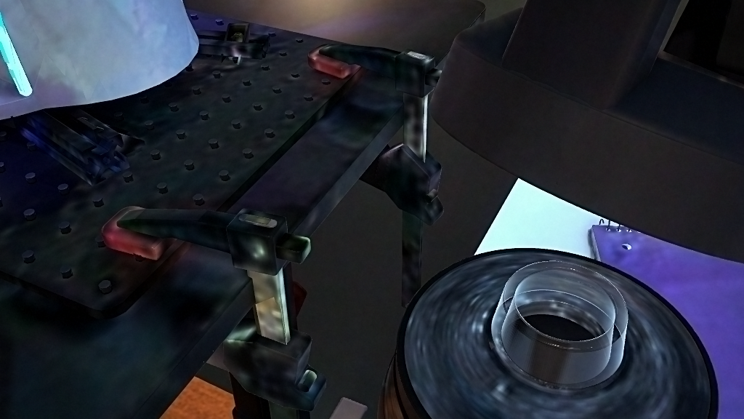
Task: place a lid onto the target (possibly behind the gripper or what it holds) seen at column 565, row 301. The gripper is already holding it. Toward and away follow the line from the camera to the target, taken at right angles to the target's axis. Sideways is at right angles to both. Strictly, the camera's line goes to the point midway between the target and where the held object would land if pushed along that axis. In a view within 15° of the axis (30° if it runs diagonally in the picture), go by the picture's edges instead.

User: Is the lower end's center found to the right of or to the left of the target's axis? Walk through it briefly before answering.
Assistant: Lower end at (603, 172), target at (565, 301)
Gap along the axis ≈ 34.2 mm
Pushed straight on, it lands at (572, 292)
Its miss has a component of 5.1 px to the right
Scale that way ≈ 4.53 px/mm
Offset = 5.1 / 4.53 = 1.1 mm
So: right

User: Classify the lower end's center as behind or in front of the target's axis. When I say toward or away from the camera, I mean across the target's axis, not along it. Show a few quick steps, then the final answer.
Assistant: Lower end at (603, 172), target at (565, 301)
Gap along the axis ≈ 34.2 mm
Pushed straight on, it lands at (572, 292)
Its miss has a component of 10.6 px away from the viewer
Scale that way ≈ 3.0 px/mm
Offset = 10.6 / 3.0 = 3.5 mm
So: behind

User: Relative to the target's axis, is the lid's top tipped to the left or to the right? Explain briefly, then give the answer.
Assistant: Lower end at (603, 172)
30 mm back along its center line: (672, 26)
If it were straight, that would be at (640, 32)
The difference has a component of 32.3 px to the right
At about 5.86 px/mm, that's 32.3 / 5.86 = 5.5 mm
Its top leans asin(5.5 / 30) = 11° that way, so its lower end points to the left
So: right

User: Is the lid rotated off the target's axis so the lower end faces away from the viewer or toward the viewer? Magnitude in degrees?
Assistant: toward, 24°
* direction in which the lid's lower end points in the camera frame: [-0.32, 0.89, 0.33]
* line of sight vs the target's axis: 46°
